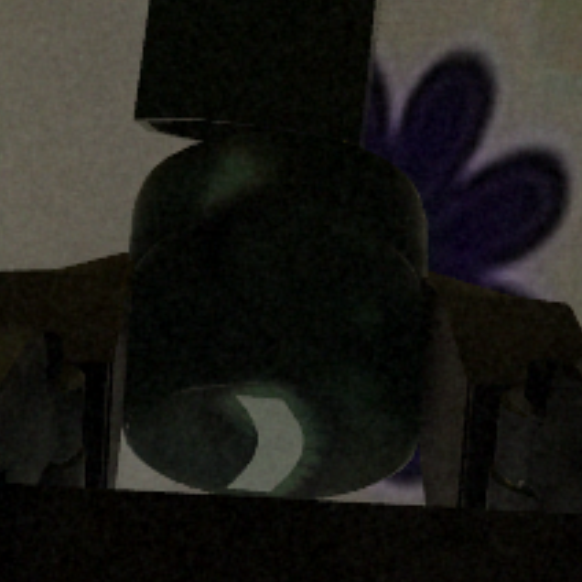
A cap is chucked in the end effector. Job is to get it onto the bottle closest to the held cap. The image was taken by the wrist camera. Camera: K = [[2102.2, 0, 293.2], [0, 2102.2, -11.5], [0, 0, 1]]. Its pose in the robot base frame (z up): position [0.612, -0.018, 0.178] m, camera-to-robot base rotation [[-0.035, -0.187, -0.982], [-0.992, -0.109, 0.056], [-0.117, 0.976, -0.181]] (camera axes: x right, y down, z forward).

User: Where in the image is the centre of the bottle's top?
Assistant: [251, 137]

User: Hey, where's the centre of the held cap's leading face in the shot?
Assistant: [280, 201]

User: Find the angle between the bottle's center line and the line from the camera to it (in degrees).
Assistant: 84 deg

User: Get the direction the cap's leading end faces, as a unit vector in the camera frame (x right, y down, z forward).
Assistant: [0.03, -0.80, 0.60]

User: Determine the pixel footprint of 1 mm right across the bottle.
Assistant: 9.1

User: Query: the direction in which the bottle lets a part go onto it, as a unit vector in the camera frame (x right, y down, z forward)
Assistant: [0.12, -0.98, 0.18]

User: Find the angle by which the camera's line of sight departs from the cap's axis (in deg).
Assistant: 59 deg

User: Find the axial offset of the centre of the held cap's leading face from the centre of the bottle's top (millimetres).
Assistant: 6.6 mm

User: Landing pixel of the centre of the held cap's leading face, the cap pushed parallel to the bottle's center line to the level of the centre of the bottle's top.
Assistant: [287, 141]

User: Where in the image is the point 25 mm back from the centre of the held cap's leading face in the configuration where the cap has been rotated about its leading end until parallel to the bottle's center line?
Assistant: [252, 434]

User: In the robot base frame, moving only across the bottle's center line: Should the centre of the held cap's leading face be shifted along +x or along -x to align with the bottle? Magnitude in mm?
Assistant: Hard to tell from this view: probably between 2.0 mm -x and 8.0 mm +x. I'd look again from closer, or from another side.

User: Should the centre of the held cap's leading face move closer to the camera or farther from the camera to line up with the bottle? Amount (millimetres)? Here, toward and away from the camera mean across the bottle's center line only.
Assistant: Hard to tell from this view: somewhere between 2.0 mm closer and 10.0 mm farther. I'd look again from closer, or from another side.

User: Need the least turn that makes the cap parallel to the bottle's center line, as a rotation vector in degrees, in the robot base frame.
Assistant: [-5, -26, 0]

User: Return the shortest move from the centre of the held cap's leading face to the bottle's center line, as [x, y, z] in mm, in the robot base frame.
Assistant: [-0.2, 4.0, 0.0]

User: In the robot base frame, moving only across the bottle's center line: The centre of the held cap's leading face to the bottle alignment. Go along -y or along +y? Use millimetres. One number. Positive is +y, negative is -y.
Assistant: 4.0

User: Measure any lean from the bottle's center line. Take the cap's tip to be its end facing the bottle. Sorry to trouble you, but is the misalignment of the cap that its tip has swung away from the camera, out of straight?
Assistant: Yes

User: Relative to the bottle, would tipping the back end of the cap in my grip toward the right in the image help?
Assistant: No

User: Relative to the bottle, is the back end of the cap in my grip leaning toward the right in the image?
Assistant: Yes

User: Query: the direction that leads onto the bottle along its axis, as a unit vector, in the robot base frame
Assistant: [0.00, 0.00, -1.00]

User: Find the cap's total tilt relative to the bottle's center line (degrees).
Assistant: 27 deg
